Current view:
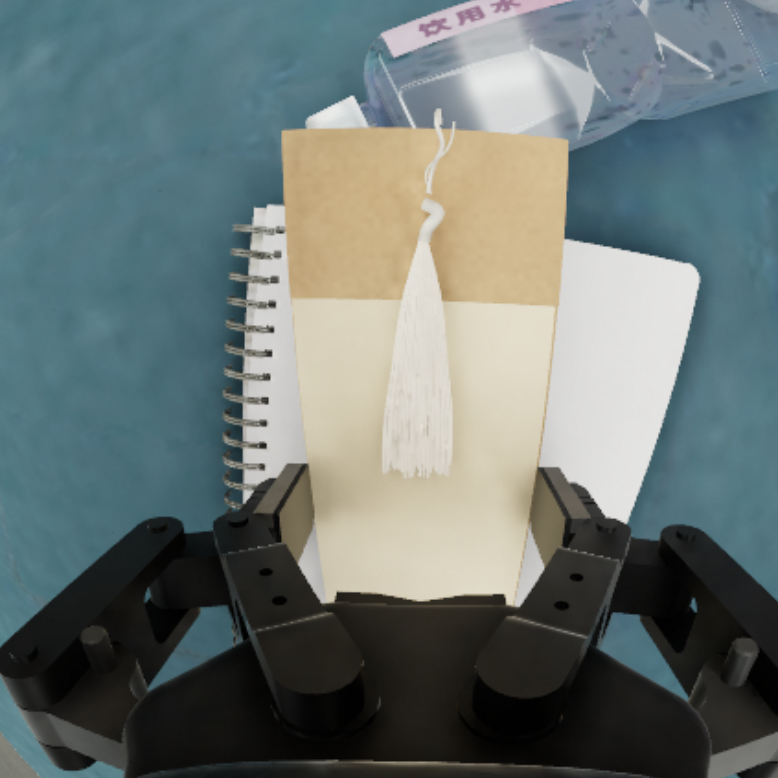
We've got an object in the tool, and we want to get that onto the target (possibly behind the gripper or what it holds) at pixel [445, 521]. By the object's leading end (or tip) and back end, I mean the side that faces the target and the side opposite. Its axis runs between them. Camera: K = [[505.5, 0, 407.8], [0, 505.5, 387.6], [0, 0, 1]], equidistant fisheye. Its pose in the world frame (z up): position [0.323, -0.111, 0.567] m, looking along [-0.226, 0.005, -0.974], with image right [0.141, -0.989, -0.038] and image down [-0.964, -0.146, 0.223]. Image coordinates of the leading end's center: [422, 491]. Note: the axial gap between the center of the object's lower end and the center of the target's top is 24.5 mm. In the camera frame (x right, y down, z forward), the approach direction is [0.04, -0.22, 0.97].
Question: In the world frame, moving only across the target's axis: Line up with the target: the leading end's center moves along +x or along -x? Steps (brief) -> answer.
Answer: Move right ≈ 7.6 mm, along [0.18, -0.98, 0.00]
Move to the far side ≈ 23.7 mm, along [-0.98, -0.18, 0.00]
x: 7.6 × 0.18 + 23.7 × -0.98 = -21.9 mm
So: -x

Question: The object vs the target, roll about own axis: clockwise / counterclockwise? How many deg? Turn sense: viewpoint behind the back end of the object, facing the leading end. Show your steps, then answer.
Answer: Across its leading end, its midline runs from [310, 487] to [534, 491]
Matched to the target, that would run from [310, 475] to [531, 503]
So it's rolled about 8° counterclockwise
So: Counterclockwise, 8 degrees

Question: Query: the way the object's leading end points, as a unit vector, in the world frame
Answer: [0.20, 0.03, -0.98]

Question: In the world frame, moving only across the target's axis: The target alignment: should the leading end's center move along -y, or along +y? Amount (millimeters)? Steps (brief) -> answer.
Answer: Move right ≈ 7.6 mm, along [0.18, -0.98, 0.00]
Move to the far side ≈ 23.7 mm, along [-0.98, -0.18, 0.00]
y: 7.6 × -0.98 + 23.7 × -0.18 = -11.7 mm
So: -y, 11.7 mm

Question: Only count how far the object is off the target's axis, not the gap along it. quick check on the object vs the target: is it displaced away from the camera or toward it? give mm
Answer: toward the camera, 23.7 mm

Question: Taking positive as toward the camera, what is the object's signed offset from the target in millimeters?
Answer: +23.7 mm

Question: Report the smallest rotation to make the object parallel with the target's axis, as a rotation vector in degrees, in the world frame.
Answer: [-1, 11, 0]

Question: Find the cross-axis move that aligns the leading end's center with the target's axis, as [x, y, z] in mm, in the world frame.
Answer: [-21.9, -11.8, 0.0]

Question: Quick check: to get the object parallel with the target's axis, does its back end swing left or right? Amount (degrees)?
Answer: Right, 1 degree

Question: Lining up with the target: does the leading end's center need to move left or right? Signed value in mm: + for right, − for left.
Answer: 7.6

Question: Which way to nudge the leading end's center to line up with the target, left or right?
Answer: Right

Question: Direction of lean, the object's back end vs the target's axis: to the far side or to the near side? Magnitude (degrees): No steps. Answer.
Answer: Far side, 11 degrees

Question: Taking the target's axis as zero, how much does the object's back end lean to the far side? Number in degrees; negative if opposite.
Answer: 11

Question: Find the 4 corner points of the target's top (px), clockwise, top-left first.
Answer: [268, 194], [699, 267], [557, 719], [246, 682]

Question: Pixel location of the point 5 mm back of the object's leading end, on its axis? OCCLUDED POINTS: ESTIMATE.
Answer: [421, 501]

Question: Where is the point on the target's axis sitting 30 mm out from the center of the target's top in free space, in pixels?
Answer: [448, 565]

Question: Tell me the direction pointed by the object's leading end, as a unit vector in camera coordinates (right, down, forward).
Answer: [0.04, -0.41, 0.91]

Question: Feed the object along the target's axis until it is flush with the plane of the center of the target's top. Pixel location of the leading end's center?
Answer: [423, 462]

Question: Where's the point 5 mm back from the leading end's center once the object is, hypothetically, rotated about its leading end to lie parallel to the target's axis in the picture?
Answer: [421, 498]
